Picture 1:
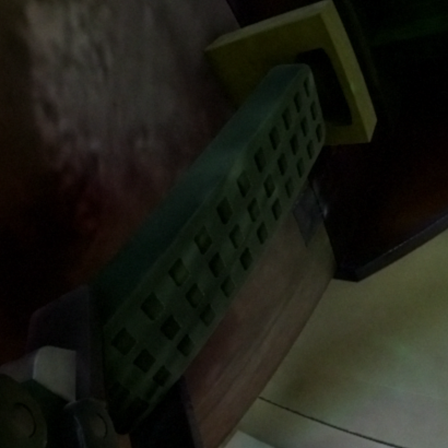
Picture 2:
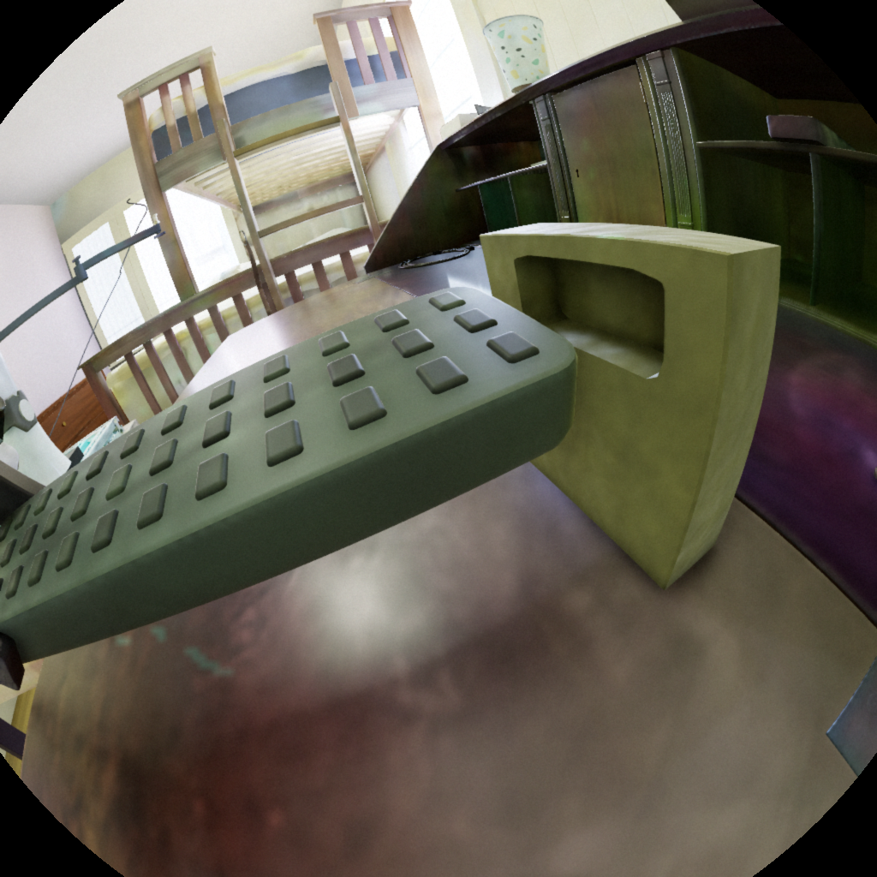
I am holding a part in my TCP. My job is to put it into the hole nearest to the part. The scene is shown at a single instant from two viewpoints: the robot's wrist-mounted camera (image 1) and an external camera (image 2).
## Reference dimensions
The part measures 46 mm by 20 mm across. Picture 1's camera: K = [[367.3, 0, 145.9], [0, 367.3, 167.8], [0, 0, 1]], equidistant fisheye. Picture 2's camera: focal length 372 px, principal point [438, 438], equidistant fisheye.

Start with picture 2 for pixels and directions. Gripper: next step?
Twist the part 9 degrees counterclockwise, as seen from its tail end. Shift the part 3.9 mm up in the image and 5.8 mm towards the camera. Then slide it straight in.
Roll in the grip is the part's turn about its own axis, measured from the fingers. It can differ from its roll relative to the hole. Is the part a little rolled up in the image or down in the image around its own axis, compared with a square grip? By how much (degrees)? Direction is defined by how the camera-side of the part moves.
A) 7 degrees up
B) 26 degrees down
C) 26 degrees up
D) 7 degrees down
D
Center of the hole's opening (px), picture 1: [323, 90]
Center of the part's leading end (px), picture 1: [303, 99]
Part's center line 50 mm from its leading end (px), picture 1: [263, 163]
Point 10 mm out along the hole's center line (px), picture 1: [318, 100]
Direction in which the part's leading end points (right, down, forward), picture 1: [0.61, -0.65, 0.46]
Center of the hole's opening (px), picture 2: [577, 306]
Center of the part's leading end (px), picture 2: [521, 344]
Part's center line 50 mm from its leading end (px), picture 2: [294, 438]
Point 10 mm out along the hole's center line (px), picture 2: [541, 318]
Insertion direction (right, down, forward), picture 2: [0.90, -0.39, 0.18]
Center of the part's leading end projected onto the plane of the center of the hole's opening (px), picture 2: [569, 327]
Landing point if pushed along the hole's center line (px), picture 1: [311, 86]
